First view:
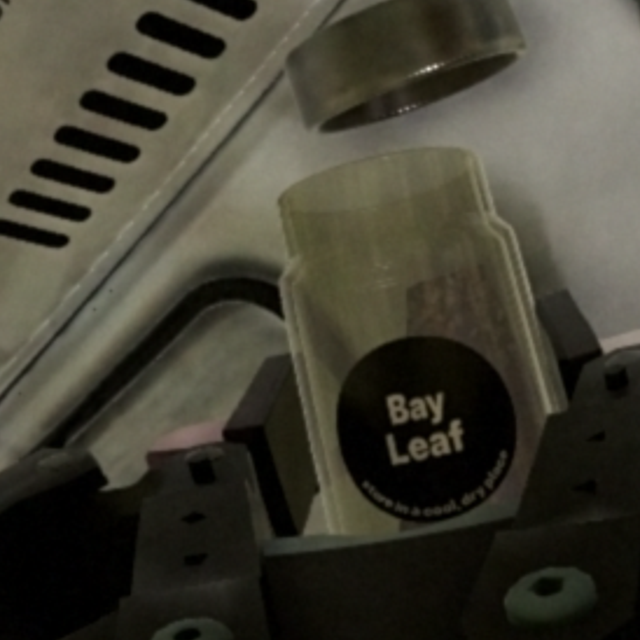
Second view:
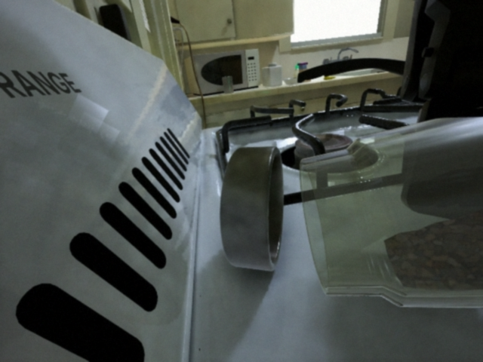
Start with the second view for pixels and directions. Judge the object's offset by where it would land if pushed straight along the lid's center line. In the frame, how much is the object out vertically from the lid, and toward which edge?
4.4 mm, toward the bottom edge
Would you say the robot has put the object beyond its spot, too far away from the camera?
No
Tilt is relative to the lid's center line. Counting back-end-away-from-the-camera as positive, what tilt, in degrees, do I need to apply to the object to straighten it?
8 degrees
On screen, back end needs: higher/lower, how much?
Lower, 11°
